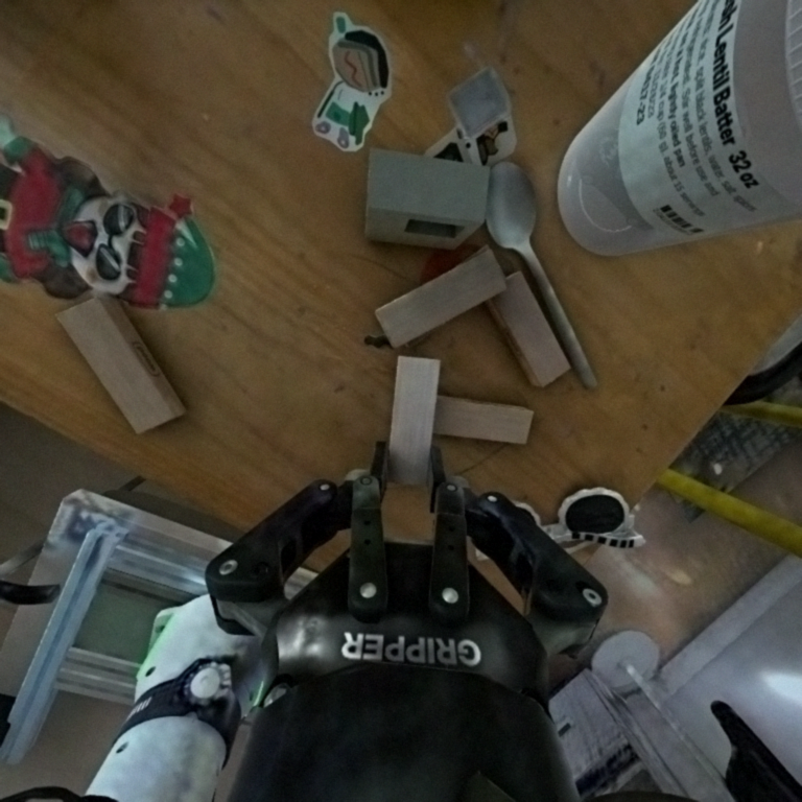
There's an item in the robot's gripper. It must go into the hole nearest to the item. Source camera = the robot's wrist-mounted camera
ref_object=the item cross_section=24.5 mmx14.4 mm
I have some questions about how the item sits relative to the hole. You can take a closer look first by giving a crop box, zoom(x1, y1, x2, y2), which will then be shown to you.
zoom(270, 60, 650, 440)
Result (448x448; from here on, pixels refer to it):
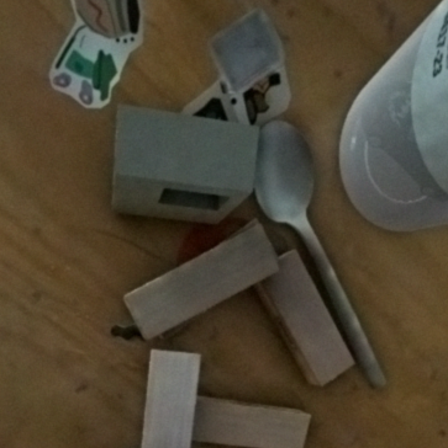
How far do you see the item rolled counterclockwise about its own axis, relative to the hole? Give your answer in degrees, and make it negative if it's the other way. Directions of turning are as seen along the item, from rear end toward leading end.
9
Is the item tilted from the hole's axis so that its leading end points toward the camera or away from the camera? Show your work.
If it were straight, the item would be seen about 93° from end-on
It's seen about 89° from end-on
Its rear end leans 93 - 89 = 4° toward the camera, so its leading end points away from the camera
Answer: away
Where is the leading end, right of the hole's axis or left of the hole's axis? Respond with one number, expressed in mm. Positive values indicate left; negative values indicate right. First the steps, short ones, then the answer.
Leading end at [175, 351], hole at [192, 200]
Gap along the axis ≈ 69.7 mm
Pushed straight in, it lands at [188, 201]
Its miss has a component of 4.3 px left
Scale that way ≈ 2.17 px/mm
Offset = 4.3 / 2.17 = 2.0 mm
Answer: 2.0
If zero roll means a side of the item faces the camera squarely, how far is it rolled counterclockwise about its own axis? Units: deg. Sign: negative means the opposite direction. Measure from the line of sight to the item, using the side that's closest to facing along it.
-3
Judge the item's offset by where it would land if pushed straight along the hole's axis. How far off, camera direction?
2.8 mm too far from the camera.
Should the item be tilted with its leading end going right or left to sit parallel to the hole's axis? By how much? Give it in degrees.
left, 1°
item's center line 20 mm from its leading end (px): [171, 391]
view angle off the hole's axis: 72°
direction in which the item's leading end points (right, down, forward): [0.10, -0.99, -0.12]
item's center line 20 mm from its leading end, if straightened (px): [172, 391]
